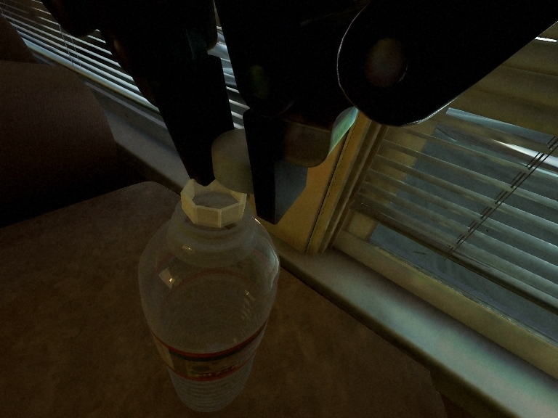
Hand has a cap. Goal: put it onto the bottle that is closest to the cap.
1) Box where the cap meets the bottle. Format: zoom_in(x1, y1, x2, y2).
zoom_in(150, 60, 390, 300)
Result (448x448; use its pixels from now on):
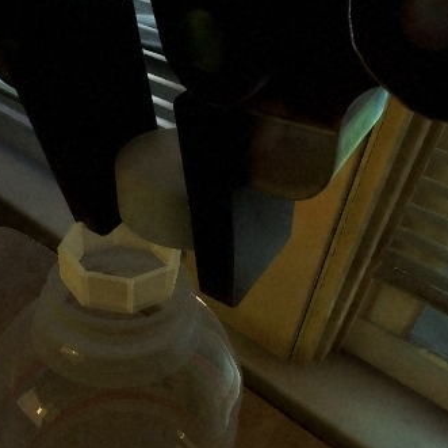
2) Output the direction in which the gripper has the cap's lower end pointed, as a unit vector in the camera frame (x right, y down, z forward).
[-0.09, 0.73, 0.68]
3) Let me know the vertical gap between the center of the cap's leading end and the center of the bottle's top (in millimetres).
6.1 mm
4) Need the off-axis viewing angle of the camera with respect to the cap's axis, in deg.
57 degrees
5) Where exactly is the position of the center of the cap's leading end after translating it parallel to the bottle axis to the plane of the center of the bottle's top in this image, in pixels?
(188, 232)
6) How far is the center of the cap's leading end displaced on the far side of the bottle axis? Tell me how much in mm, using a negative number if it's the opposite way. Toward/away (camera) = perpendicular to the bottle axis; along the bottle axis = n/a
6.4
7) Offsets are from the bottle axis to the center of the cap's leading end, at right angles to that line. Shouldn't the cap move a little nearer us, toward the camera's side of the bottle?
Yes
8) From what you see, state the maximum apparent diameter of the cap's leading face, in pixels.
143 px
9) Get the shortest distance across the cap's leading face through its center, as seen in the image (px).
79 px
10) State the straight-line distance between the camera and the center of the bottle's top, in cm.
8.3 cm
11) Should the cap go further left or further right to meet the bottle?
left
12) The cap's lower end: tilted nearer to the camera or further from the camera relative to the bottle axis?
Further
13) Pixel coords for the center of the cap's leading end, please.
(191, 206)
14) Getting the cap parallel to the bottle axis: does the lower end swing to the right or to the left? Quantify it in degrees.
Left, 6 degrees
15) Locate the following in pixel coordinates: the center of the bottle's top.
(122, 244)
